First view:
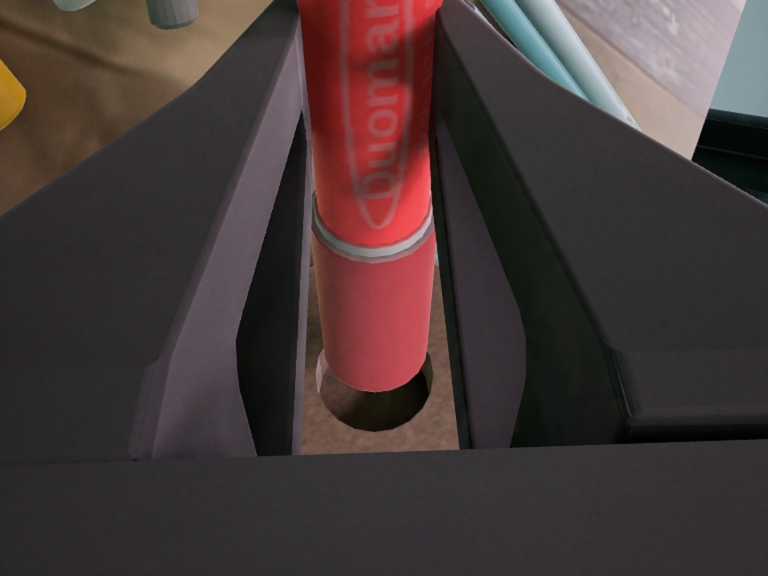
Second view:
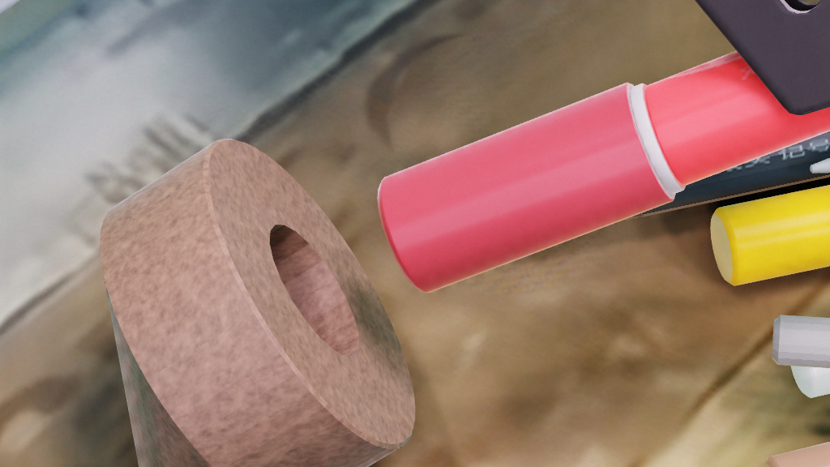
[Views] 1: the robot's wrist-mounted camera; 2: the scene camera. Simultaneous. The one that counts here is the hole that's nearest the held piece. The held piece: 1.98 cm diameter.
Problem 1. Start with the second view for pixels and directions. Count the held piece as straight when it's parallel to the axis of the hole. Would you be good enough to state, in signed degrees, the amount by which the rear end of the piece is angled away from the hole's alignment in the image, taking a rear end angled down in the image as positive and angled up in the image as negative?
+10°
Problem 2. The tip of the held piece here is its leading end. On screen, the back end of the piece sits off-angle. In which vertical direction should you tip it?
Up
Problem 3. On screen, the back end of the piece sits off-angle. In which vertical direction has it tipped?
Down
